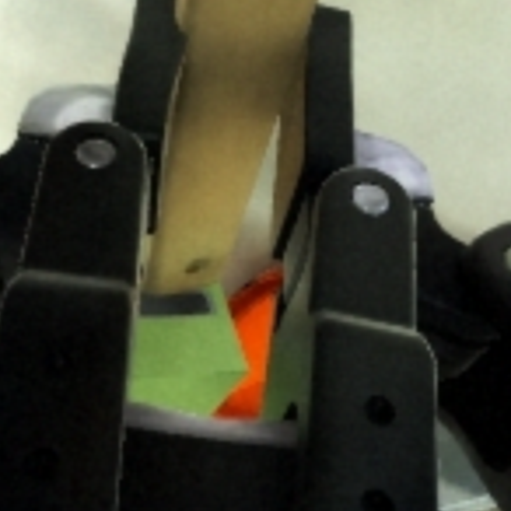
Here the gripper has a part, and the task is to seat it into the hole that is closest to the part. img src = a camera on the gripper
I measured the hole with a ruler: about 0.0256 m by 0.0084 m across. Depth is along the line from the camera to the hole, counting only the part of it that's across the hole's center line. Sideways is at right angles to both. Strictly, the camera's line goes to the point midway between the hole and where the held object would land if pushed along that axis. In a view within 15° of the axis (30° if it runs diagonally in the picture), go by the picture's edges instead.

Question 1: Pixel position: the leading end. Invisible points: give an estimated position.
[180, 283]
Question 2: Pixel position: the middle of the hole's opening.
[170, 303]
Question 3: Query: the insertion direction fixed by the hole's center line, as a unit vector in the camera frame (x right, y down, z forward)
[-0.39, 0.51, 0.77]
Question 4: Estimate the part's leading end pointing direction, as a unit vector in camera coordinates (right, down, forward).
[-0.16, 0.32, 0.93]
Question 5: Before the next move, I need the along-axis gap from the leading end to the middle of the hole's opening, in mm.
10
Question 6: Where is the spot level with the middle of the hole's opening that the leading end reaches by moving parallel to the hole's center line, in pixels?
[170, 301]
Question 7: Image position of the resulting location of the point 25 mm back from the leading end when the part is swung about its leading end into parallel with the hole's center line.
[212, 229]
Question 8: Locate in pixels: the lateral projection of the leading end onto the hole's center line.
[181, 285]
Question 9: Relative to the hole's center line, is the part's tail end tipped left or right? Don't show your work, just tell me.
Left
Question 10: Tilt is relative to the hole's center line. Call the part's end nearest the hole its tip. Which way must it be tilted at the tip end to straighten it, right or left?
left
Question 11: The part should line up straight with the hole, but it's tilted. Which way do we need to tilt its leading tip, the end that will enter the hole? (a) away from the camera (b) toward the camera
b
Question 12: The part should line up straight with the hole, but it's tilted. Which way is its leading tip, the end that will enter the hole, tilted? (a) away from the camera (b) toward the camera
a
